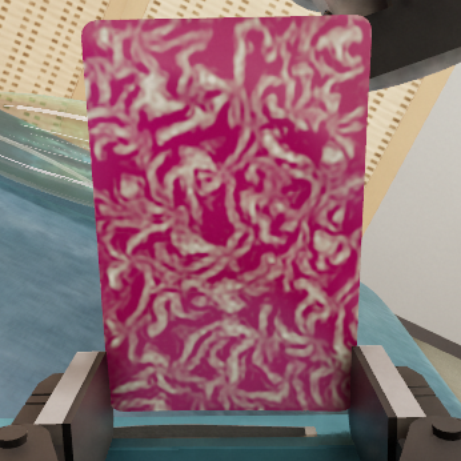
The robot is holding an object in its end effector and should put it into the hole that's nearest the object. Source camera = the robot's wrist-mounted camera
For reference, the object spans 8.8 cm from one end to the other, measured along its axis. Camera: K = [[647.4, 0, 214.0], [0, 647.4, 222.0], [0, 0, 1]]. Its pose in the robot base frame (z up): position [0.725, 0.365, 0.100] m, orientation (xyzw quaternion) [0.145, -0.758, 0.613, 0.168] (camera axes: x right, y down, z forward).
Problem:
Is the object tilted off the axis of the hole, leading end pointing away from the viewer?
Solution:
yes
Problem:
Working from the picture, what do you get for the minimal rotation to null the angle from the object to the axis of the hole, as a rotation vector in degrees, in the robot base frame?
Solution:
[4, 0, -2]
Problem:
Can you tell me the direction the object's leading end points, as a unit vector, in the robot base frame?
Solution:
[-0.45, -0.08, -0.89]
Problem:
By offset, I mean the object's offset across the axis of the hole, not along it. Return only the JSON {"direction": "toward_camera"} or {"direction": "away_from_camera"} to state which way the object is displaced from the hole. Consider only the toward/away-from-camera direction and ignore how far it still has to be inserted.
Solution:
{"direction": "toward_camera"}
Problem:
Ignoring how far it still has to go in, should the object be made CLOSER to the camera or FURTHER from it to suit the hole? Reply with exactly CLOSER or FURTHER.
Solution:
FURTHER
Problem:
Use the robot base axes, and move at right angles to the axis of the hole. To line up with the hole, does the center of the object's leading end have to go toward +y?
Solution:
no
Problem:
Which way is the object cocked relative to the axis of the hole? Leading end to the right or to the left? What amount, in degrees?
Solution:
0.2° left
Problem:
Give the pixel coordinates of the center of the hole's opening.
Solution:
(175, 431)
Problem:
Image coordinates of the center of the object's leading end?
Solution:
(231, 410)
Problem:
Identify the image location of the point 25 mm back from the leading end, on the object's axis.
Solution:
(229, 312)
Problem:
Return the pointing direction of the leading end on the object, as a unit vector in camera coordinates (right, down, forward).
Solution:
[0.02, 0.96, 0.29]
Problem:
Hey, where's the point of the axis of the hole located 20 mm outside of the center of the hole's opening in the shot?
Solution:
(172, 352)
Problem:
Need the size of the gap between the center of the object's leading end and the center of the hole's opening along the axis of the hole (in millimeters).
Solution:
6.0
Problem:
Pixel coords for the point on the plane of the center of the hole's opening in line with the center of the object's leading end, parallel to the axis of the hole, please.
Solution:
(231, 433)
